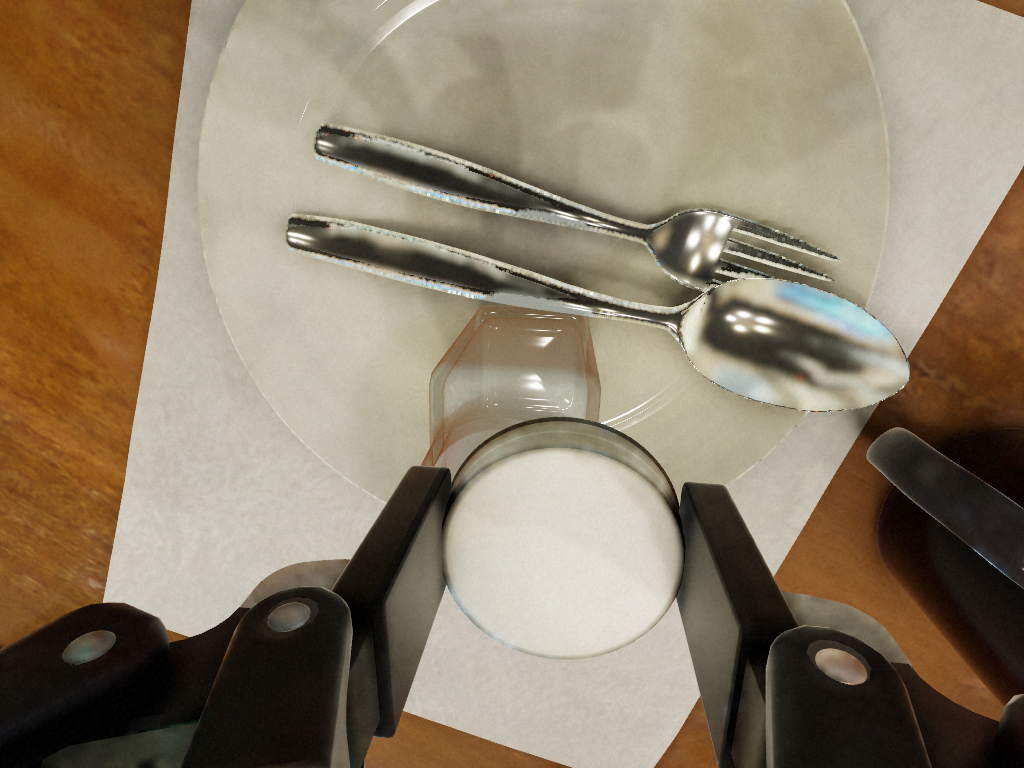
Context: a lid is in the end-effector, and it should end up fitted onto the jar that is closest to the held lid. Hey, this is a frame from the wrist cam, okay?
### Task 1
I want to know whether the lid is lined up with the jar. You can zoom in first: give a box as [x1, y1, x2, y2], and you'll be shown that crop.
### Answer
[380, 248, 900, 768]
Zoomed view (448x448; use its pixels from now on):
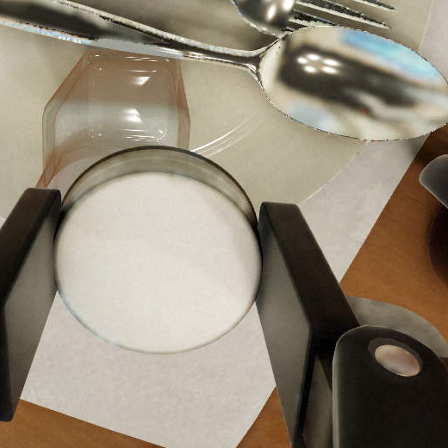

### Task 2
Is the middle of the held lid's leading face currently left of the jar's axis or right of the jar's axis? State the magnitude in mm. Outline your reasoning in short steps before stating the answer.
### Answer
Leading end at [155, 238], jar at [105, 217]
Gap along the axis ≈ 12.9 mm
Pushed straight on, it lands at [156, 210]
Its miss has a component of 49.7 px right
Scale that way ≈ 4.11 px/mm
Offset = 49.7 / 4.11 = 12.1 mm
So: 12.1 mm right

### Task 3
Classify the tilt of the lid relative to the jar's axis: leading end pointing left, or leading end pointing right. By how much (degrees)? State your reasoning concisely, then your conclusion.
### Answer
Leading end at [155, 238]
10 mm back along its center line: [154, 265]
If it were straight, that would be at [155, 266]
The difference has a component of 0.3 px left
At about 5.07 px/mm, that's 0.3 / 5.07 = 0.1 mm
Its tail end leans asin(0.1 / 10) = 1° that way, so its leading end points right
So: 1° right

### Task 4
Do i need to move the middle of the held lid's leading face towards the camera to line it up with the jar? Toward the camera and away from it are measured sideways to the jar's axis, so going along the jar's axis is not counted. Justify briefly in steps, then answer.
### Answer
Leading end at [155, 238], jar at [105, 217]
Gap along the axis ≈ 12.9 mm
Pushed straight on, it lands at [156, 210]
Its miss has a component of 13.5 px towards the camera
Scale that way ≈ 3.64 px/mm
Offset = 13.5 / 3.64 = 3.7 mm
So: no

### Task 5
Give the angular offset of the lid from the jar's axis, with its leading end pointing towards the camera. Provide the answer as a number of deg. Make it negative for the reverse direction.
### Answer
-1

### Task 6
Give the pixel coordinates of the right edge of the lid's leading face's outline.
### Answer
[257, 252]

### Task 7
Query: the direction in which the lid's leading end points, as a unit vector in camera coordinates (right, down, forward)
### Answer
[0.09, -0.29, 0.95]
